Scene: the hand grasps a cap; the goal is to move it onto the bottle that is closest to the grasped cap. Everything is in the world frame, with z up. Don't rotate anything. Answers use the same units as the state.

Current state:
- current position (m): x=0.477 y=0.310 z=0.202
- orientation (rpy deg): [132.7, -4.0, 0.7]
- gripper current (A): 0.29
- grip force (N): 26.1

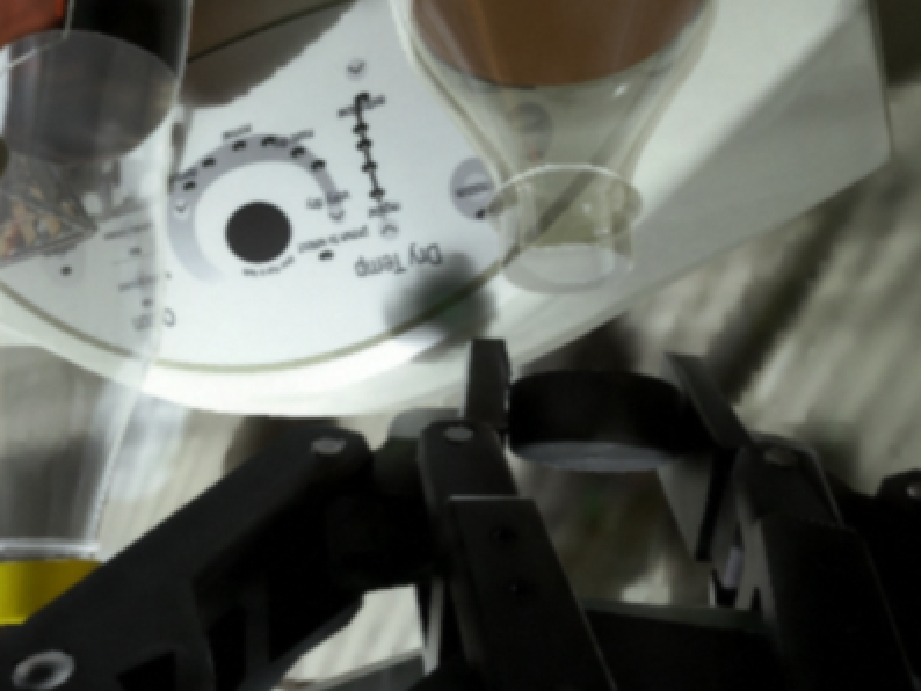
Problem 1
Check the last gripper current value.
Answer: 0.29 A
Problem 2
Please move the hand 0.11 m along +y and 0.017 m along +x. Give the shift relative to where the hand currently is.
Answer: x=0.017 y=0.110 z=0.000
